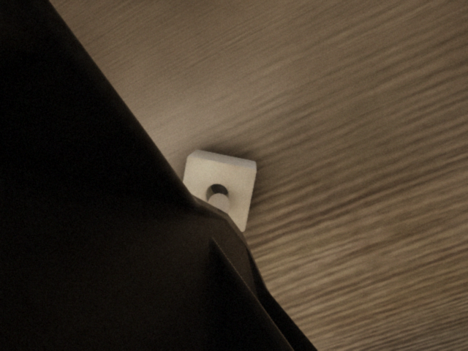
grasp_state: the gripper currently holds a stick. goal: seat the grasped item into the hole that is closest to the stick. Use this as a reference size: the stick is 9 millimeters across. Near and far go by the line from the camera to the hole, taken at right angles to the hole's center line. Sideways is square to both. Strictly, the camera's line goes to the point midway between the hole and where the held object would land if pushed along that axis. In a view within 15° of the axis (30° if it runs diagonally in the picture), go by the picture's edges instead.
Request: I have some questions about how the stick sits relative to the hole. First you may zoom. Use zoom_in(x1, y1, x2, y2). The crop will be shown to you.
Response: zoom_in(170, 160, 270, 260)
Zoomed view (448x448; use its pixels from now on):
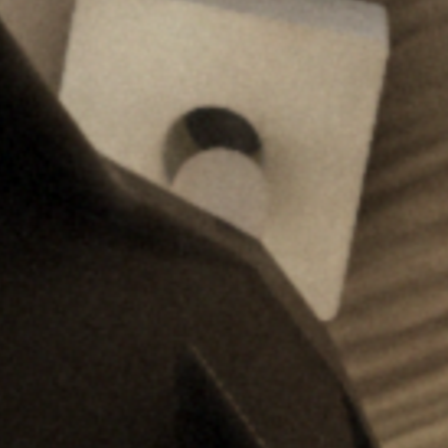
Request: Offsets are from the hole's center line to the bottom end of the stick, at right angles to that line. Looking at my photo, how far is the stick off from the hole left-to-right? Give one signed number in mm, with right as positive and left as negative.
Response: +2 mm
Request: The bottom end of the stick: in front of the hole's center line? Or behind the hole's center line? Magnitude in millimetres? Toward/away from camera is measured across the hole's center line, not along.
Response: behind, 2 mm
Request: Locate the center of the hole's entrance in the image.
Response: (212, 156)
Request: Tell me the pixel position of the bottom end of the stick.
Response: (221, 193)
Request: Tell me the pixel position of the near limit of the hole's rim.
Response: (229, 111)
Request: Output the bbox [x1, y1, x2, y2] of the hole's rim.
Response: [162, 108, 262, 204]
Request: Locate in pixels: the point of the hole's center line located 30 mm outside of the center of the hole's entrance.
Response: (153, 293)
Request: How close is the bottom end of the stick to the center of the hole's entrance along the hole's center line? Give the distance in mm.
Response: 2 mm
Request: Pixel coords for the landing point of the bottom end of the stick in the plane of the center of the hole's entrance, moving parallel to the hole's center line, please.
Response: (224, 184)
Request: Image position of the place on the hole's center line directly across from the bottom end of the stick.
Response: (208, 164)
